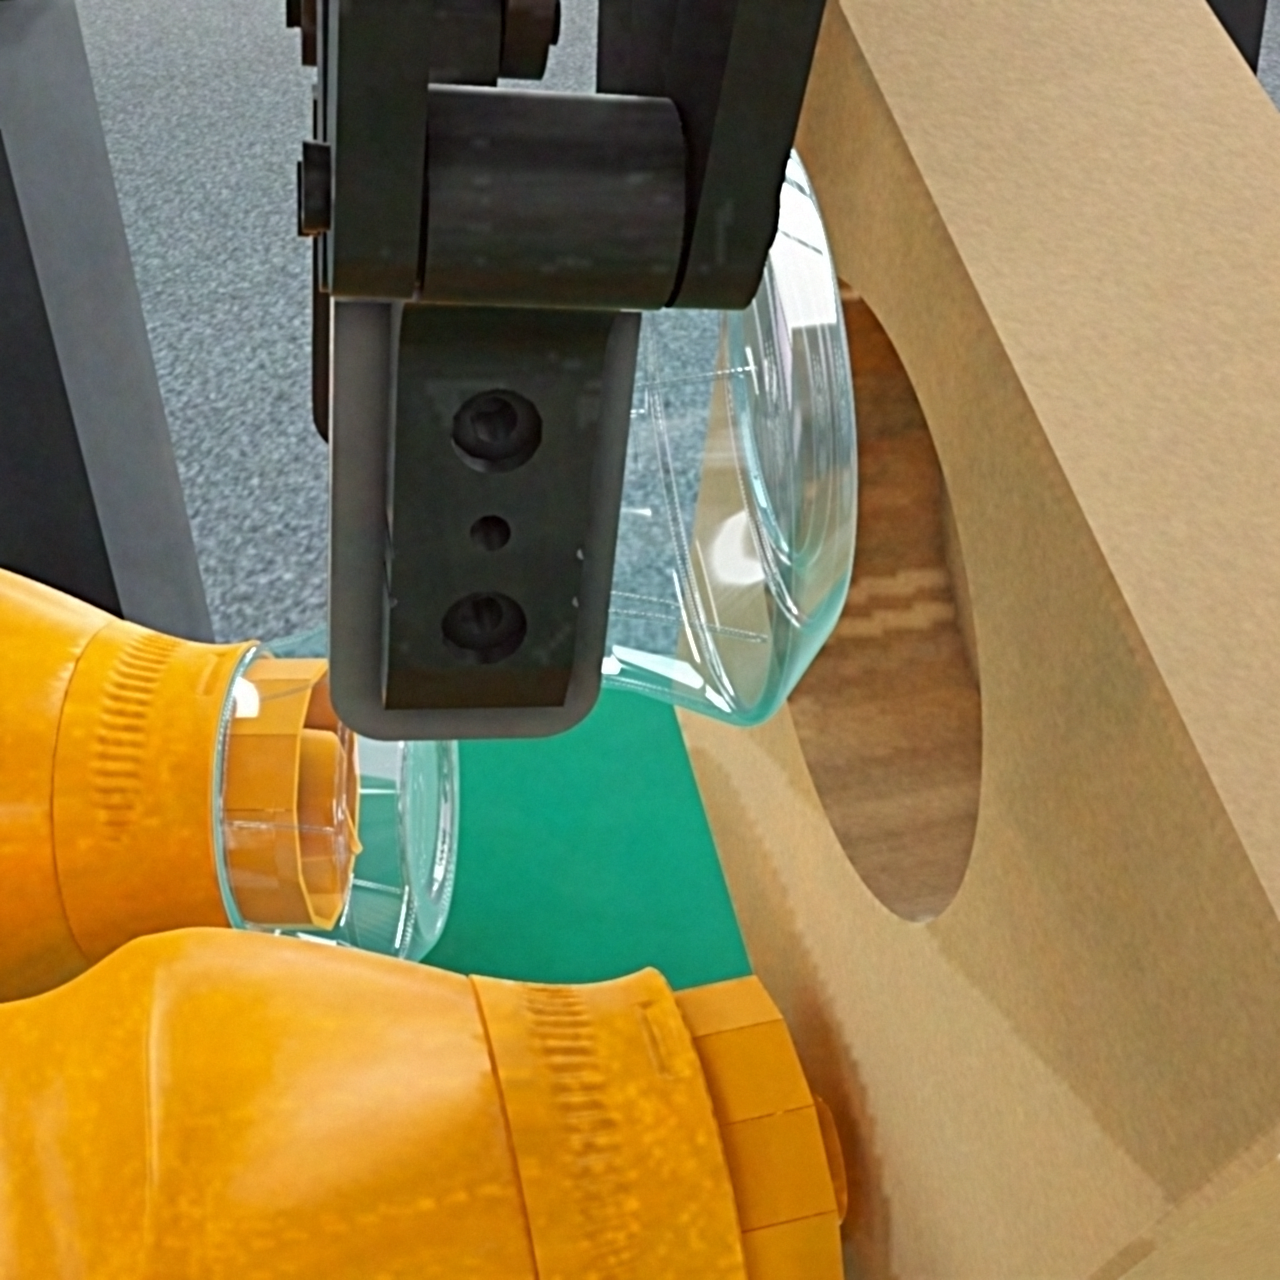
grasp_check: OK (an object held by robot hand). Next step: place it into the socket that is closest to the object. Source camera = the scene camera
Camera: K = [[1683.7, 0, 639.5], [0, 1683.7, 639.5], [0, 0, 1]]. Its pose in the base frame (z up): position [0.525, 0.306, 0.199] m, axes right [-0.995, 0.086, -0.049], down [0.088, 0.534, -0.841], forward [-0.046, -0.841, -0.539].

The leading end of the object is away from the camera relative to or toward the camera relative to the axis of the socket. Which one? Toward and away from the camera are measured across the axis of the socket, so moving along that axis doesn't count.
Toward

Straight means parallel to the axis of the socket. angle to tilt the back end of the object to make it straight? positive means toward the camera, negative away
+3.3°

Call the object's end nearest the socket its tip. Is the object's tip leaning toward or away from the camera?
It's leaning toward the camera.

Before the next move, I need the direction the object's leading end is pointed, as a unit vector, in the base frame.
[-1.00, -0.09, 0.01]

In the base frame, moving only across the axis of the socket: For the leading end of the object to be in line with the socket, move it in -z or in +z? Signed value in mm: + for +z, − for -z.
-21.0

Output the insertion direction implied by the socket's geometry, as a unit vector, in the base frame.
[-0.99, -0.15, 0.00]

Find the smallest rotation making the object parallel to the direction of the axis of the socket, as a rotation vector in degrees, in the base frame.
[0, 0, 4]

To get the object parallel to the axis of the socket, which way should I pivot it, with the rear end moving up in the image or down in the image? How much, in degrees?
Down, 1.4°

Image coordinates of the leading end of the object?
(787, 383)

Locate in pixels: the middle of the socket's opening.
(848, 599)

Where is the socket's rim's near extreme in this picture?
(971, 606)

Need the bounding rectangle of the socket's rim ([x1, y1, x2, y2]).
[753, 270, 982, 922]

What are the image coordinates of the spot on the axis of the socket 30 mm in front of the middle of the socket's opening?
(553, 651)

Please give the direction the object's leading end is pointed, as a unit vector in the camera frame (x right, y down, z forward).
[0.98, -0.14, 0.12]

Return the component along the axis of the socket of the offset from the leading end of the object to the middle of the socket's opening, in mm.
4.0 mm

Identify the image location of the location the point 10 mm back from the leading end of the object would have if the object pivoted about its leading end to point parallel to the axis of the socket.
(686, 398)

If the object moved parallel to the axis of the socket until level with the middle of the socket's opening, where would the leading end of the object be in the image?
(827, 377)
